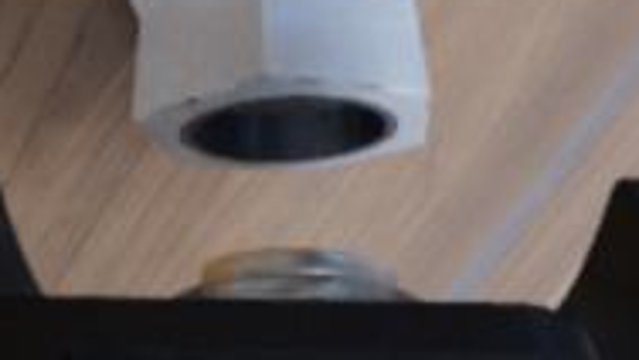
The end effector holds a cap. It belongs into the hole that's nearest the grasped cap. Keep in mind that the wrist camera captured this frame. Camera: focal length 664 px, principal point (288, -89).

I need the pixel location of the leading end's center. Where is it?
(300, 272)
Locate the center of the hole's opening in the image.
(289, 134)
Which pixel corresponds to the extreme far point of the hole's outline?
(291, 161)
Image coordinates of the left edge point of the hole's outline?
(191, 139)
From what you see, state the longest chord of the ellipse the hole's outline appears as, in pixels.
197 px
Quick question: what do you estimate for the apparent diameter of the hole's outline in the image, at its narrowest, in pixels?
60 px
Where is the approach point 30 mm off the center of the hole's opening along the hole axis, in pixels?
(297, 282)
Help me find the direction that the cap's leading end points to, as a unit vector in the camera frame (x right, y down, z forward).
[0.03, -0.76, 0.65]
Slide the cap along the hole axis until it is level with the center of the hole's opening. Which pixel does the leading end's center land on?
(292, 136)
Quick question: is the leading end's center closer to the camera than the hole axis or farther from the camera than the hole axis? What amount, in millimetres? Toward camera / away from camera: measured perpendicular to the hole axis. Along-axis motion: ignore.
Can't tell exactly from this view: somewhere between 3.0 mm closer and 8.0 mm farther. A closer look or another angle would help.
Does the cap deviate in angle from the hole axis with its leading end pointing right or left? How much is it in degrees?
Right, 4 degrees
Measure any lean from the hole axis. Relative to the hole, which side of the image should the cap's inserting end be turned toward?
Left
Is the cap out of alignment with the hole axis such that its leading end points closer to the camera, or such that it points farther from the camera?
Farther
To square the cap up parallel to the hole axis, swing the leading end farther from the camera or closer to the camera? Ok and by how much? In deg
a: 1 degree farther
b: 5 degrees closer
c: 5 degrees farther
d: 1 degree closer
b
